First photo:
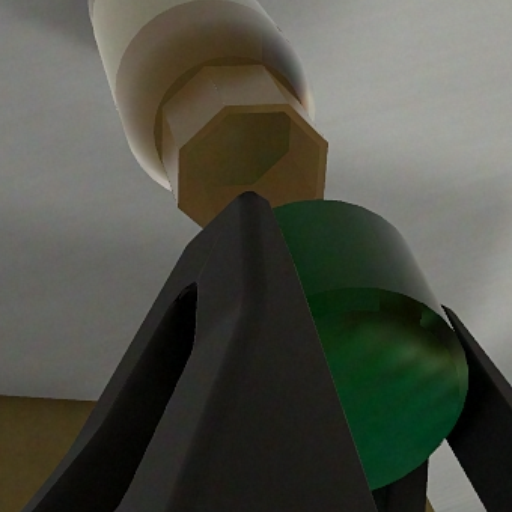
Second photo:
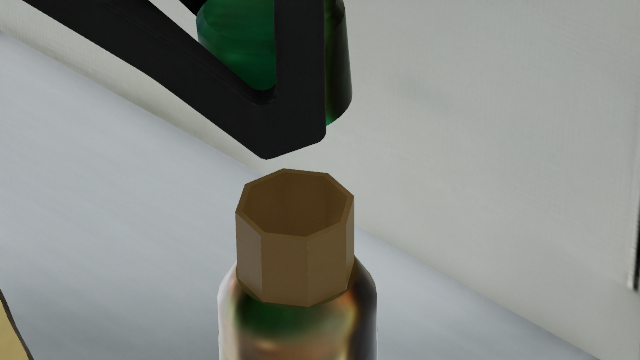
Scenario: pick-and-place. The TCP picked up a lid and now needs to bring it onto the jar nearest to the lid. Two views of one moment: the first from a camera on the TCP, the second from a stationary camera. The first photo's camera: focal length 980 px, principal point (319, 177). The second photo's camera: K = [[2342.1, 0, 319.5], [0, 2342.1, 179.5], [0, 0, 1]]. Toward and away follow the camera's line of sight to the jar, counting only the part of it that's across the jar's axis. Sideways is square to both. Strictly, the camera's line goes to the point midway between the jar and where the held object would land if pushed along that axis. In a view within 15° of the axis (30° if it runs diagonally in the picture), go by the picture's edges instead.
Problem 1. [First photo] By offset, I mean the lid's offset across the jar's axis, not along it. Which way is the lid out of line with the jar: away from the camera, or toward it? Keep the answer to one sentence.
It is out of line away from the camera.

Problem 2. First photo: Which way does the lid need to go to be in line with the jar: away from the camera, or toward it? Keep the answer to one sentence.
It needs to go toward the camera.

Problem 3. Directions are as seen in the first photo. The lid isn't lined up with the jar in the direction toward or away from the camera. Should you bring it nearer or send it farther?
Nearer

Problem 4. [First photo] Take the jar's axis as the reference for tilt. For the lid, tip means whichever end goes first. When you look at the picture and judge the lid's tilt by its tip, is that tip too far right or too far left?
The tip is too far right.

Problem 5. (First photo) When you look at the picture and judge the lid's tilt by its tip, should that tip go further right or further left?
The tip should go further left.

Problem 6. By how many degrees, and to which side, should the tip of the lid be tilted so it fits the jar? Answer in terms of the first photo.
5° to the left
